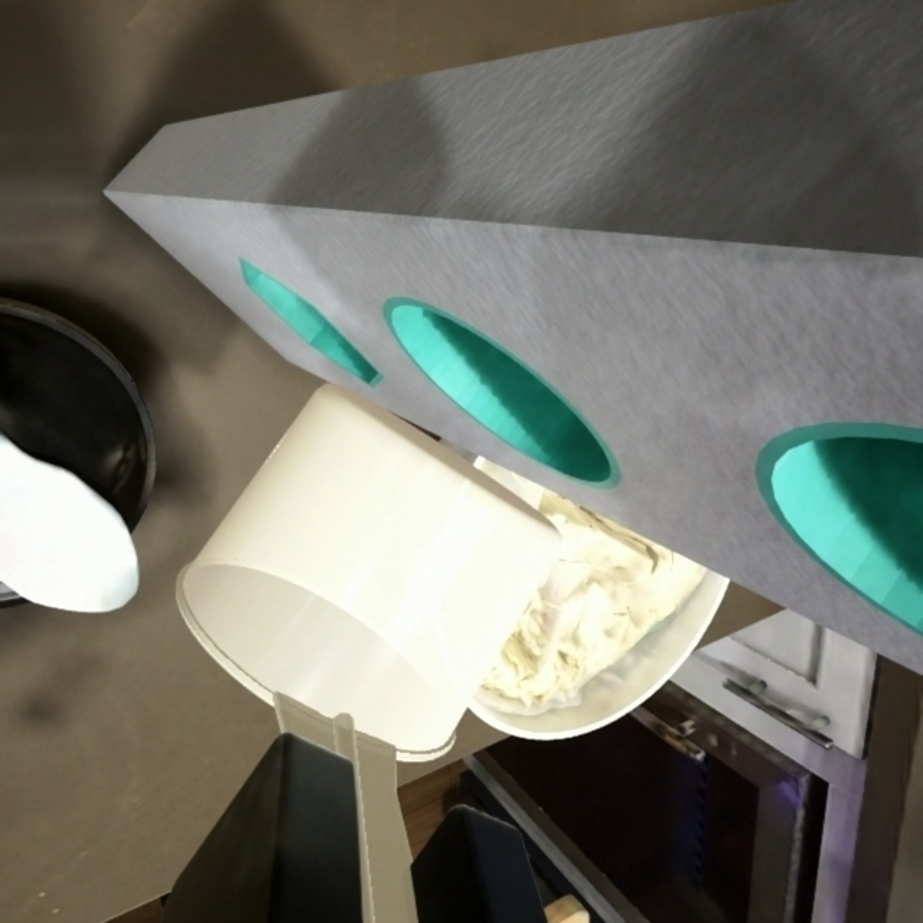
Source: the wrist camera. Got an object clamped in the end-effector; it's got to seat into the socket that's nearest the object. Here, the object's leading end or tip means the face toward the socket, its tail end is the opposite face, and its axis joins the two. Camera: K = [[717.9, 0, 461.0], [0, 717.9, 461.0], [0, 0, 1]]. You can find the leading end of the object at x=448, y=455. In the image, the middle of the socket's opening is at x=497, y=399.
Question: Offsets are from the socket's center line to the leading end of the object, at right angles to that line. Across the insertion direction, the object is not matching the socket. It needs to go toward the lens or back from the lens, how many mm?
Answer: Back from the lens, 12.5 mm.
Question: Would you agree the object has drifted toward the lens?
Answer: Yes
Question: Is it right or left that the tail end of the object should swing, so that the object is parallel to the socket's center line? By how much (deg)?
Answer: left, 5°
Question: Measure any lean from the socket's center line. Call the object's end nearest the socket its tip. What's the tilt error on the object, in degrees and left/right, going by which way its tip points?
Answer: 5° left
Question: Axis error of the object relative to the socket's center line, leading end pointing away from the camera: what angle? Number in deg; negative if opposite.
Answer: -11
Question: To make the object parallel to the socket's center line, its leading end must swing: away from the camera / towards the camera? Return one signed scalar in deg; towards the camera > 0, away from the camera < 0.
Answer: -11
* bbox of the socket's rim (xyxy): [392, 306, 610, 482]
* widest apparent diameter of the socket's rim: 272 px
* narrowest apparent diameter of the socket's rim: 69 px
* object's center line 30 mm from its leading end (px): x=344, y=615
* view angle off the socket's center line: 76°
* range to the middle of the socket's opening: 12.6 cm
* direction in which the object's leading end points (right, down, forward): [0.55, -0.84, -0.05]
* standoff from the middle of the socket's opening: 15.0 mm
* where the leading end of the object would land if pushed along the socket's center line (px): x=506, y=381
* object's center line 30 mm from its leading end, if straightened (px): x=325, y=612
